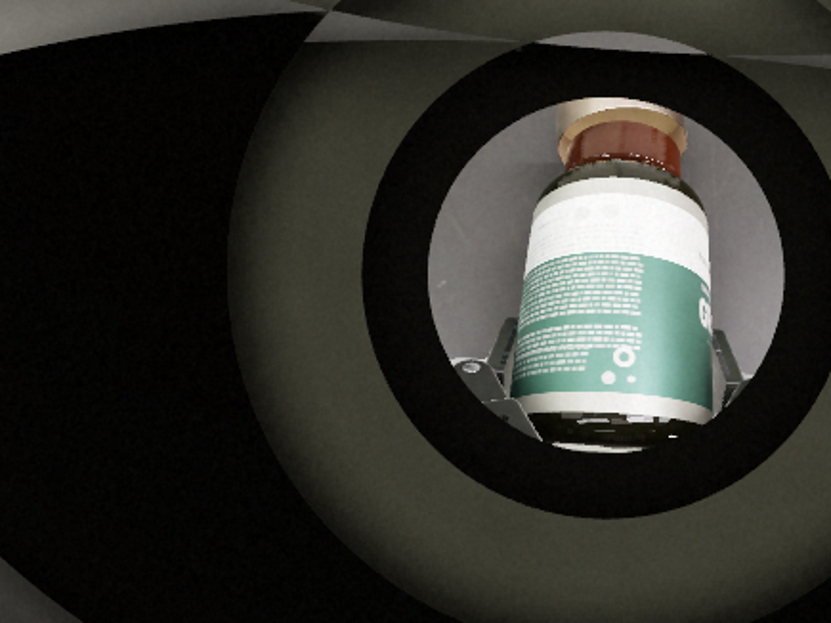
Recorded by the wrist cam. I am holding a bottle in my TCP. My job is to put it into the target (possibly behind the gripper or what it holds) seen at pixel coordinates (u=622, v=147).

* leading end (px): (623, 159)
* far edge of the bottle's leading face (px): (626, 191)
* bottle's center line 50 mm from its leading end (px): (617, 272)
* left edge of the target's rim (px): (558, 153)
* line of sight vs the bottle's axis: 52 degrees
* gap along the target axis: 6 mm
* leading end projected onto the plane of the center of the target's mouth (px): (622, 147)

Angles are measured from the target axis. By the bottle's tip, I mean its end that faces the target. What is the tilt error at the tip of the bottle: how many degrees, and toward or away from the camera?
5° away from the camera

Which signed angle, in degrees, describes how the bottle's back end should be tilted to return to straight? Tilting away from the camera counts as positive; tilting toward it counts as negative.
+5°

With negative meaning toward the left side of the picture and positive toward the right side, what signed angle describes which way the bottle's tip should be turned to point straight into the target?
-6°

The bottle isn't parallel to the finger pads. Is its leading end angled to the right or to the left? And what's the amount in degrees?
0 degrees
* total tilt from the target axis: 8 degrees
